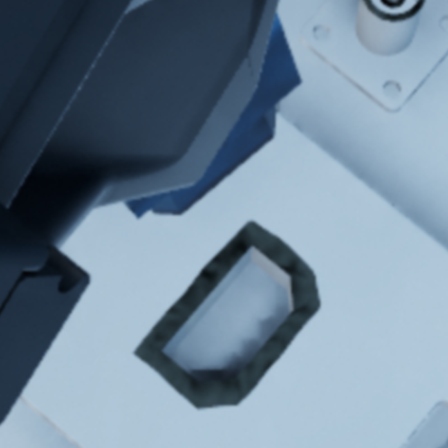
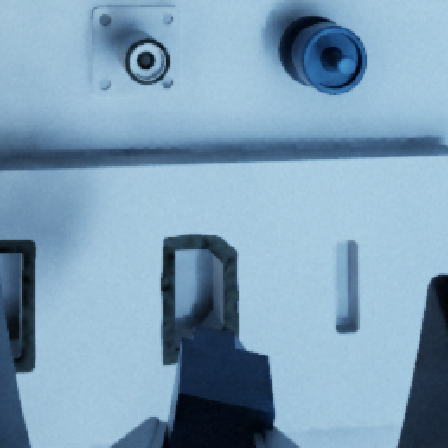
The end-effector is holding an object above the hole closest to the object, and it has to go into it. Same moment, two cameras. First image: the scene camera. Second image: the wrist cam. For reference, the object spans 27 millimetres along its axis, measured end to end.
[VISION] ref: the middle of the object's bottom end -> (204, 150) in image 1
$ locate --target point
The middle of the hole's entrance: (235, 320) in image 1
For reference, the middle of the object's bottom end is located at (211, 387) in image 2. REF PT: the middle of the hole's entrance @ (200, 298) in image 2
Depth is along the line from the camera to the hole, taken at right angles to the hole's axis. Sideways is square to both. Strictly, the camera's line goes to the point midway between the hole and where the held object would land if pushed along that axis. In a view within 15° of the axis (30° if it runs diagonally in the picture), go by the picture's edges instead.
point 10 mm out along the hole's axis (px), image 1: (235, 305)
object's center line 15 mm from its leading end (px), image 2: (212, 441)
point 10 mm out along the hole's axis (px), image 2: (211, 318)
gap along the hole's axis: 48.5 mm
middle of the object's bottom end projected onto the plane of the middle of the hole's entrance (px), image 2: (156, 275)
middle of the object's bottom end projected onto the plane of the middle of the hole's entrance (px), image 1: (209, 251)
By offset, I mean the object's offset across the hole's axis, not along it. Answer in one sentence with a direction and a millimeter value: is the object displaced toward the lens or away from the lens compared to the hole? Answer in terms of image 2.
It is displaced 8.1 mm toward the lens.
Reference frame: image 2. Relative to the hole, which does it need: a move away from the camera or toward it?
away
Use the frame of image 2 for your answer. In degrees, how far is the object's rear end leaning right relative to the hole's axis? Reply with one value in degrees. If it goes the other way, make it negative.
-11.6
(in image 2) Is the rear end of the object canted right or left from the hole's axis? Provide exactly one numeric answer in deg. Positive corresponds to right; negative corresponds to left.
-11.6
